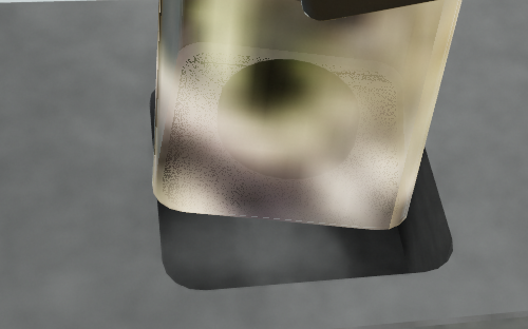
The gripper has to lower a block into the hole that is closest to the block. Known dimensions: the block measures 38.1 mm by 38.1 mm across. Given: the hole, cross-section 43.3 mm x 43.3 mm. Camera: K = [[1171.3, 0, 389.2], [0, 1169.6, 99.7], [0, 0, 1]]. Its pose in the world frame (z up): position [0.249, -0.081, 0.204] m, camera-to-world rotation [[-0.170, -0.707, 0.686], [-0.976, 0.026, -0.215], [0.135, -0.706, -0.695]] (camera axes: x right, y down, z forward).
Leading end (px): (286, 134)
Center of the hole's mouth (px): (296, 169)
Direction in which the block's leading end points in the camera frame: [-0.16, 0.73, 0.67]
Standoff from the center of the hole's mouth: 2 mm
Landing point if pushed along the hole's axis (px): (284, 145)
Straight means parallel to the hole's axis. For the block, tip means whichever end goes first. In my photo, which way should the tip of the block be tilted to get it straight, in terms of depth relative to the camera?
Away from the camera
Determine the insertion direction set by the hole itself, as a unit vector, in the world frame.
[0.00, 0.00, -1.00]
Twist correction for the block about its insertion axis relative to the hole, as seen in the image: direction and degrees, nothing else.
counterclockwise 11°
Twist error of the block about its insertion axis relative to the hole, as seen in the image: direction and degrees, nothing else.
clockwise 11°
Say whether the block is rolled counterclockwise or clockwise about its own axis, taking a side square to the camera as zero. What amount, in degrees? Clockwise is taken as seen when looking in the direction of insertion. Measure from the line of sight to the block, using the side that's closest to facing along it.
Counterclockwise, 3 deg
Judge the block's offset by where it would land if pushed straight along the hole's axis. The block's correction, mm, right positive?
2 mm
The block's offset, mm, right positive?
-2 mm
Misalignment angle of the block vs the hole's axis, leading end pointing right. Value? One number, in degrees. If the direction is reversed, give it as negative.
-1
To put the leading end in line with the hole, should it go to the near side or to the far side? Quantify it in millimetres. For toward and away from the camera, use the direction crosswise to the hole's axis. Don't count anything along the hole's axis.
Near side, 5 mm
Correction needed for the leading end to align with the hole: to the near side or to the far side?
Near side
